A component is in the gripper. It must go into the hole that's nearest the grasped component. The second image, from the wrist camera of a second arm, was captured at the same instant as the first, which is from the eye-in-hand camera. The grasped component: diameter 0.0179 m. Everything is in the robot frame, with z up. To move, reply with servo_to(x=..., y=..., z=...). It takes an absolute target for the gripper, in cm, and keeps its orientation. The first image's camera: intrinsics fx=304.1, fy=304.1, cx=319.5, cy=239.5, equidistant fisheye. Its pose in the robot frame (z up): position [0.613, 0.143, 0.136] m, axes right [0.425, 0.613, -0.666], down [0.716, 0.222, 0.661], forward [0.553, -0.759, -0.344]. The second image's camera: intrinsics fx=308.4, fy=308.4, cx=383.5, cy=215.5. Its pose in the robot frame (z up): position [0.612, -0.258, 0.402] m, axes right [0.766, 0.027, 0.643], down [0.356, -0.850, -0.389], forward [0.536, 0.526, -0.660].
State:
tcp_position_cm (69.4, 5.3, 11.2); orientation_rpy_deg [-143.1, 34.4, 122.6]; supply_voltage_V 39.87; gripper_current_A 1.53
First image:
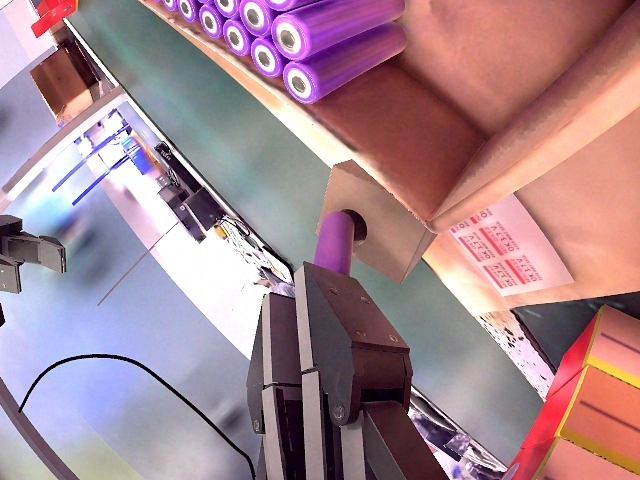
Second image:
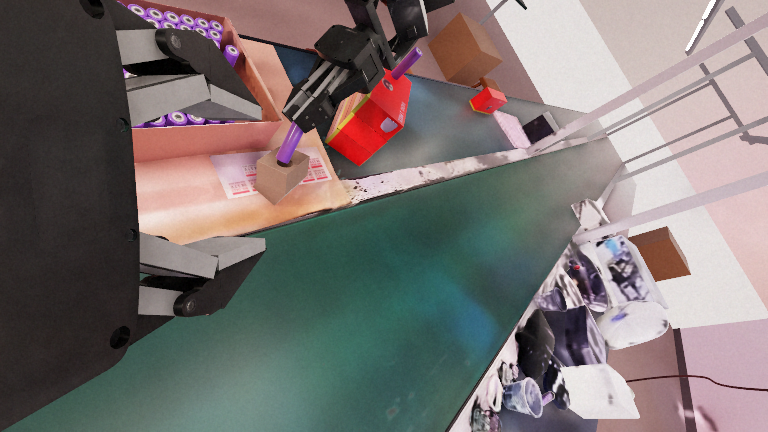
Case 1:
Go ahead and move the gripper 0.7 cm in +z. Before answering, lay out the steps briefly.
Now at (69.4, 5.3, 11.2)
Move by (0.0, 0.0, 0.7)
x: 69.4 + 0.0 = 69.4
y: 5.3 + 0.0 = 5.3
z: 11.2 + 0.7 = 11.9
Answer: servo_to(x=69.4, y=5.3, z=11.9)
